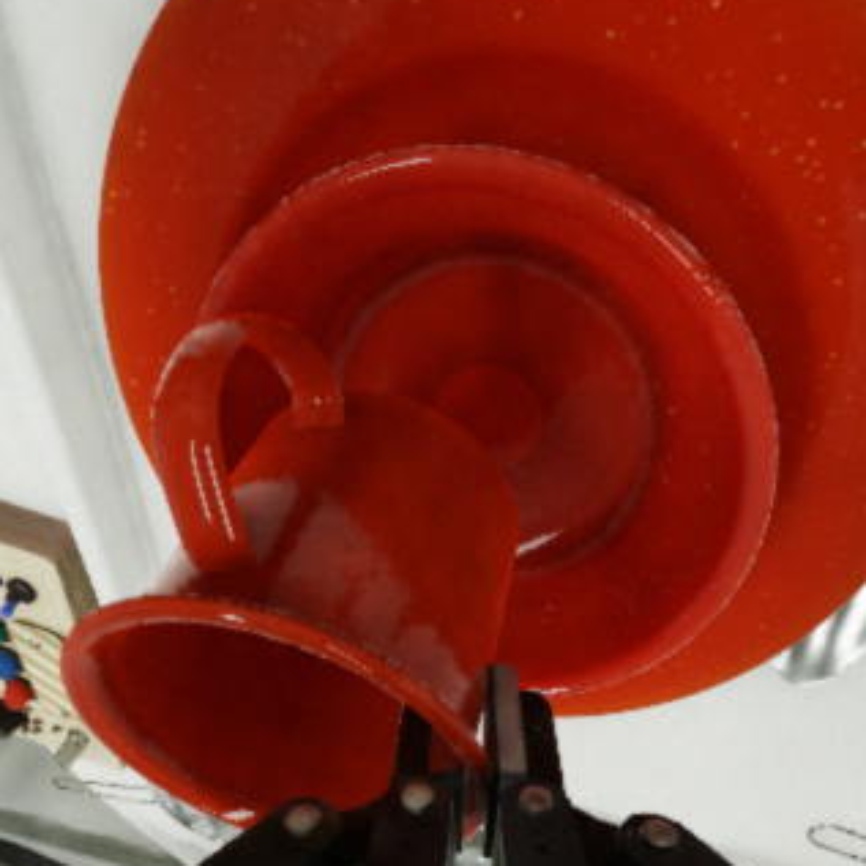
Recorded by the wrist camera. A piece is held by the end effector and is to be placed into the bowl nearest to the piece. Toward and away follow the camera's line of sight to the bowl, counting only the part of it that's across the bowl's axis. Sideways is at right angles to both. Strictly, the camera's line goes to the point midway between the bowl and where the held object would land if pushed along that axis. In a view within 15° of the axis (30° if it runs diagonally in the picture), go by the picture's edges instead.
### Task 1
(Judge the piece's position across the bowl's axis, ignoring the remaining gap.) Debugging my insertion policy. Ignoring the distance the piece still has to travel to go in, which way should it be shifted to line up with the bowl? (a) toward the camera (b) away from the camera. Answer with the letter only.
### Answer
a

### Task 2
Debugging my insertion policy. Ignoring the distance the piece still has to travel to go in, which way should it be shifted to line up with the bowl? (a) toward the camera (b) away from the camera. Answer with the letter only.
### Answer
a

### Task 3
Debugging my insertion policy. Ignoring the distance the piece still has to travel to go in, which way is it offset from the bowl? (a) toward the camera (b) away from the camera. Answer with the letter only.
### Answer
b

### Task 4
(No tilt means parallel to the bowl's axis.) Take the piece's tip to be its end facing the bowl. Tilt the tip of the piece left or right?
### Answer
Right

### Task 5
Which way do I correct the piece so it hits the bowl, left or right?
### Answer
right

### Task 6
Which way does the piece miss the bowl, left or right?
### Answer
left

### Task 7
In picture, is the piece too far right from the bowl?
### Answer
No

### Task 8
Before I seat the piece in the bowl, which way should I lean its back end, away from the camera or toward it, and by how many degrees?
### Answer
Toward the camera, by 3.3 degrees.

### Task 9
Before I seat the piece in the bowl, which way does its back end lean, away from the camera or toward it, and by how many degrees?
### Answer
Away from the camera, by 3.3 degrees.

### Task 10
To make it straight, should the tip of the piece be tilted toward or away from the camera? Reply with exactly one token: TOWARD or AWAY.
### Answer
AWAY
